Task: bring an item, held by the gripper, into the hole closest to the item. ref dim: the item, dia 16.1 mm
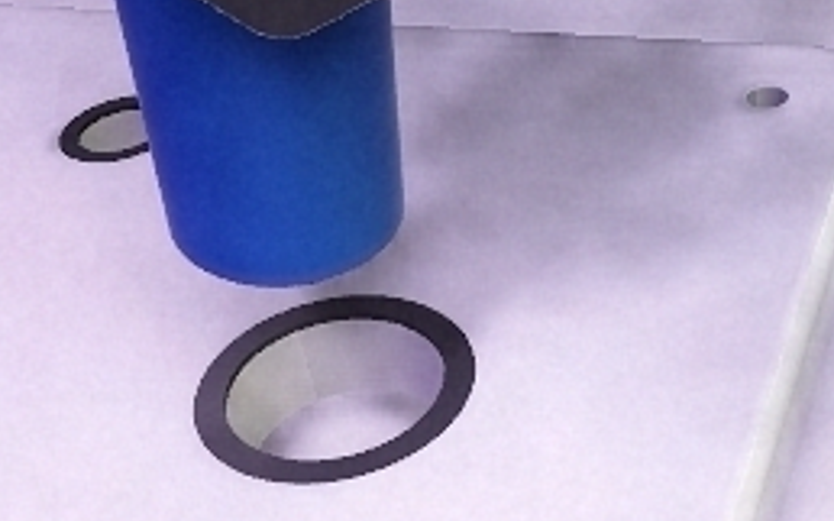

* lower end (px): (287, 213)
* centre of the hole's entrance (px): (333, 382)
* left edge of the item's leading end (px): (169, 233)
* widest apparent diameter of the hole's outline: 224 px
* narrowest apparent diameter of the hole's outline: 140 px
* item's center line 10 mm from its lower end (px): (268, 87)
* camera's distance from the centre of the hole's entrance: 10.9 cm
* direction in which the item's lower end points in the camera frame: [0.00, 0.62, 0.78]
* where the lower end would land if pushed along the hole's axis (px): (334, 384)
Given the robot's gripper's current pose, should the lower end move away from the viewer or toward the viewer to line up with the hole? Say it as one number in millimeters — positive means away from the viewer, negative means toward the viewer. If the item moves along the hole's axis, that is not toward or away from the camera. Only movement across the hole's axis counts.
0.3
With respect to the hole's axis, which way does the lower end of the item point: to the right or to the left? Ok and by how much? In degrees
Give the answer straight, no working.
5° left
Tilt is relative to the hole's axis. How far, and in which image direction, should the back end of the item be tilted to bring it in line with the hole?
5° to the left
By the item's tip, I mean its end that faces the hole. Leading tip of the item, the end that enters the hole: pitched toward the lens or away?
Away
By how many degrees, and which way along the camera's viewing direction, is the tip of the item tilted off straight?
7° away from the camera
